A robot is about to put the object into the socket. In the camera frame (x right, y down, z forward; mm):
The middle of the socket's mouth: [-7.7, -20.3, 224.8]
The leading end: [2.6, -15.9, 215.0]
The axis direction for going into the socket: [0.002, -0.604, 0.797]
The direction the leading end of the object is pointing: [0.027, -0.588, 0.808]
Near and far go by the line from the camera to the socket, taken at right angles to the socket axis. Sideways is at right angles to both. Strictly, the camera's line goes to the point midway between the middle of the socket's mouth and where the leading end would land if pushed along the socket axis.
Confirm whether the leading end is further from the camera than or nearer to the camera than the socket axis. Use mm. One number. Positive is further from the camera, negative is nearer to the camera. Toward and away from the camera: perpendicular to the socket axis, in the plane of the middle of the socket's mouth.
-2.7
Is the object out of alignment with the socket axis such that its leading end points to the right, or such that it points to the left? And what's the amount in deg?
right, 1°
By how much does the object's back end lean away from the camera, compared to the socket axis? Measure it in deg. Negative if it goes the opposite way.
-1
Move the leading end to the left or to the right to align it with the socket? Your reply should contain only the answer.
left
